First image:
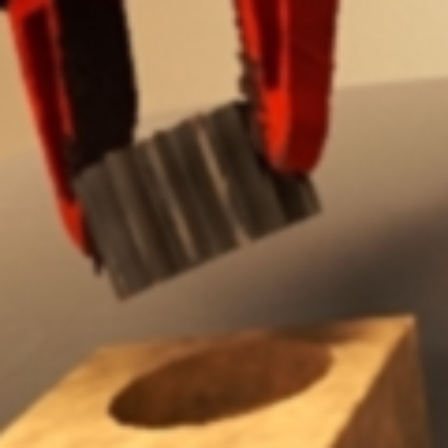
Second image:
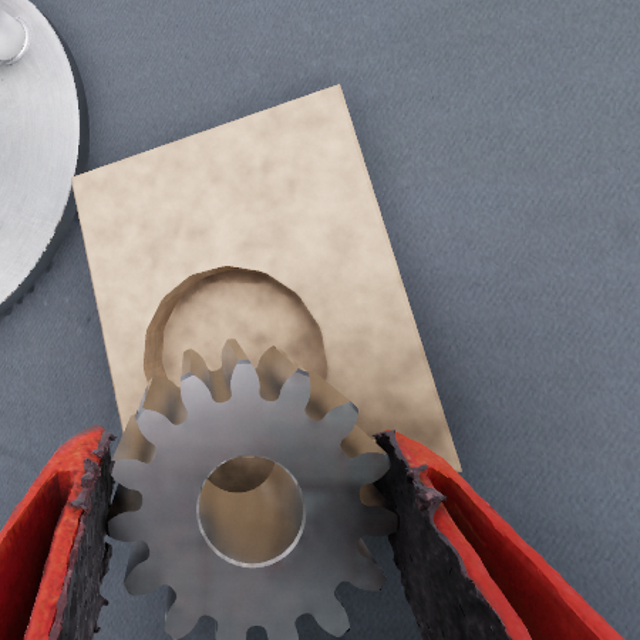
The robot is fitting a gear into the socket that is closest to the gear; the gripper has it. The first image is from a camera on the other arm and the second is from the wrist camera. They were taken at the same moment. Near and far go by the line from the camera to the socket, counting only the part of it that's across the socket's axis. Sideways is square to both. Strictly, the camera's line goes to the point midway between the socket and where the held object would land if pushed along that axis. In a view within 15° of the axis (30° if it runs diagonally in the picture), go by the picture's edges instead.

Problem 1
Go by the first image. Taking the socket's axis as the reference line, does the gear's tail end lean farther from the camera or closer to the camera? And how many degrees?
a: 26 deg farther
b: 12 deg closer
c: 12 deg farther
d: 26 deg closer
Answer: c

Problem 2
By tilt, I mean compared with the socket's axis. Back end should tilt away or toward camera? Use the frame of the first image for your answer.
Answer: toward

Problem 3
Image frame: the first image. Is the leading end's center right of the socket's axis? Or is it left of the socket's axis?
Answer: right

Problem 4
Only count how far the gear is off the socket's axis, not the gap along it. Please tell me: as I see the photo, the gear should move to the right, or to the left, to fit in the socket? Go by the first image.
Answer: To the left

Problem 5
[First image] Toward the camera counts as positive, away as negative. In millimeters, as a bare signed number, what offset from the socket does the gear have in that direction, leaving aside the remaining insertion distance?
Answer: -14.9

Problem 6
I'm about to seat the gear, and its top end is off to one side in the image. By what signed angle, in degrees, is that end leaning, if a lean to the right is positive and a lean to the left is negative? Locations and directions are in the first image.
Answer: -12°

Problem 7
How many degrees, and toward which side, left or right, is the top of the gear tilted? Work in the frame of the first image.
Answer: 12 degrees, left
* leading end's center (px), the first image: (220, 255)
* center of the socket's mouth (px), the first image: (220, 381)
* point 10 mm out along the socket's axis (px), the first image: (210, 330)
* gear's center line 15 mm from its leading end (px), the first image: (192, 184)
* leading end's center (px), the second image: (236, 451)
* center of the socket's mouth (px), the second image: (230, 359)
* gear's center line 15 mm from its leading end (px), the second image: (244, 482)
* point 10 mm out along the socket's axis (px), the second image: (220, 365)
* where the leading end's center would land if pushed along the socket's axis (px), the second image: (254, 426)
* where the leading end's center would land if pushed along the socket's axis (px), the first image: (237, 353)

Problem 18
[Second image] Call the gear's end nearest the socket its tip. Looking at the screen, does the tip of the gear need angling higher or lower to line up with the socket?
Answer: Lower

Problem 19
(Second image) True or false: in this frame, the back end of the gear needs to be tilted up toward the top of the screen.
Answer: True
